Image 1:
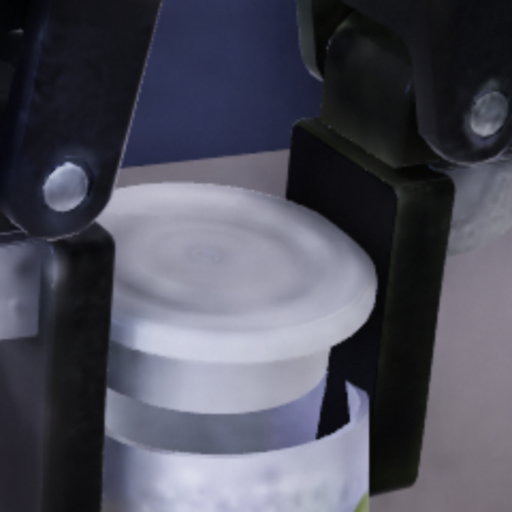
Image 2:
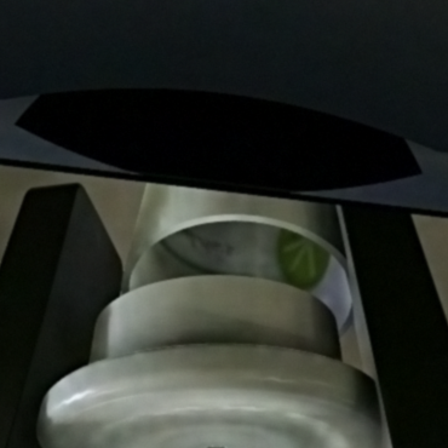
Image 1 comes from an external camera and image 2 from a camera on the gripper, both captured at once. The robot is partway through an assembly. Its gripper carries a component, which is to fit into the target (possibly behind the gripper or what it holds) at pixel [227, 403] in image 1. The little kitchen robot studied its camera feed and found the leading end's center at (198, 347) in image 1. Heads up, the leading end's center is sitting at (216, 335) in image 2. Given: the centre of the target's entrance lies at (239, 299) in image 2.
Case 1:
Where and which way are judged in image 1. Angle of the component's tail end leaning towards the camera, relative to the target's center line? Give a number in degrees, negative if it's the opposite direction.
8

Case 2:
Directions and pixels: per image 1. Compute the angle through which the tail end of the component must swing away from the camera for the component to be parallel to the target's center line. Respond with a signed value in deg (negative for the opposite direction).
8

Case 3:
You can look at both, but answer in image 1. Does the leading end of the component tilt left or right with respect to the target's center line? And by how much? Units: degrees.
7° left

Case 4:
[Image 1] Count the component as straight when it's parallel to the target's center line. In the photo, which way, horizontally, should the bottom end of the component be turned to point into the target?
Right

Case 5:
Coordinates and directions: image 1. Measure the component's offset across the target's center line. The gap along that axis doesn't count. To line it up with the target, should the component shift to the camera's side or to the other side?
the camera's side

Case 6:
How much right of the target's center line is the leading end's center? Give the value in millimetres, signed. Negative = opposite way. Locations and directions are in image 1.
-2.9
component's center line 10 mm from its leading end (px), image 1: (207, 262)
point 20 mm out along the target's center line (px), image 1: (223, 222)
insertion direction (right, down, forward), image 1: [0.04, 0.92, 0.39]
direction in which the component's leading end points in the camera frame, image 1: [-0.07, 0.85, 0.52]
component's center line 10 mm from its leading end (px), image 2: (216, 439)
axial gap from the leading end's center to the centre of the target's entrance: 6.1 mm
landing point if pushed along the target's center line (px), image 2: (220, 288)
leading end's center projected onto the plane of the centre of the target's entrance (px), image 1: (199, 400)

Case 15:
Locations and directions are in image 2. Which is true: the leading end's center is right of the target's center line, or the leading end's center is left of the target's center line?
left

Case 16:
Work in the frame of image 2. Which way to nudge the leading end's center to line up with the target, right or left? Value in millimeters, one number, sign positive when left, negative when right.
-2.5

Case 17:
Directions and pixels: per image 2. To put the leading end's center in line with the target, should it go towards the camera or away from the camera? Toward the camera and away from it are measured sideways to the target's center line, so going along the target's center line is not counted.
away
